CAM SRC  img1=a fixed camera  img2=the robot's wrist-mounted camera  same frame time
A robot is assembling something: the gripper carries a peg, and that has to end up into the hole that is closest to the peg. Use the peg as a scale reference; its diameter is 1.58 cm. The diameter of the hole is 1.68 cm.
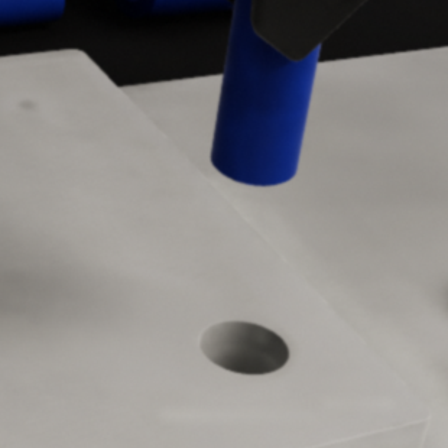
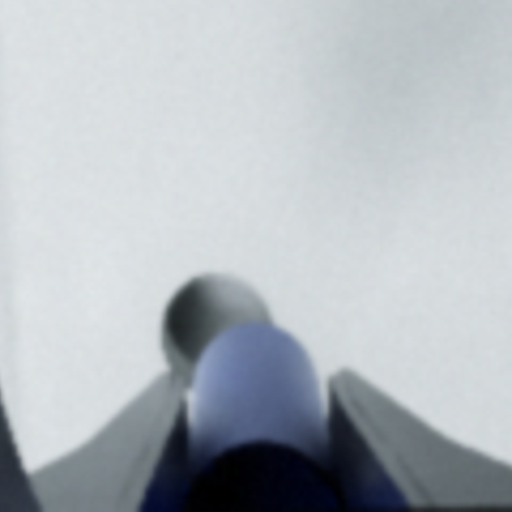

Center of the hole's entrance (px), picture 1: (244, 346)
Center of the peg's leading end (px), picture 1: (253, 164)
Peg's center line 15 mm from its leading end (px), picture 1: (266, 91)
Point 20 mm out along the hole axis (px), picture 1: (261, 259)
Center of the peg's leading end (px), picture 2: (256, 391)
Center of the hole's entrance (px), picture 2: (218, 335)
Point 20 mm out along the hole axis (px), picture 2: (217, 373)
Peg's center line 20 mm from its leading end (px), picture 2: (259, 441)
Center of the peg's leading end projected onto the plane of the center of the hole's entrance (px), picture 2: (251, 316)
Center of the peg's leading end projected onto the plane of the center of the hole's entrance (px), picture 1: (220, 332)
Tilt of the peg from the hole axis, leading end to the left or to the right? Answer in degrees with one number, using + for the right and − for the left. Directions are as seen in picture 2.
0.3
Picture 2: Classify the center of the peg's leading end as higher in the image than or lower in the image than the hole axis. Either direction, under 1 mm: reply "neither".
Higher
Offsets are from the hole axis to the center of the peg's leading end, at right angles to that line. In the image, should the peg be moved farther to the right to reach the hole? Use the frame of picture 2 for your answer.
No
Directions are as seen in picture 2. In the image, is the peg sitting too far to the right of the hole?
Yes
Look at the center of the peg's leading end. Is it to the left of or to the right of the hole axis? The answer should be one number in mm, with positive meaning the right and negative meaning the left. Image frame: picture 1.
-5
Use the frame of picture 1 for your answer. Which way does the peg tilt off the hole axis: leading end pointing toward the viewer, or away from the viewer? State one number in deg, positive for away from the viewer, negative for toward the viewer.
1.0
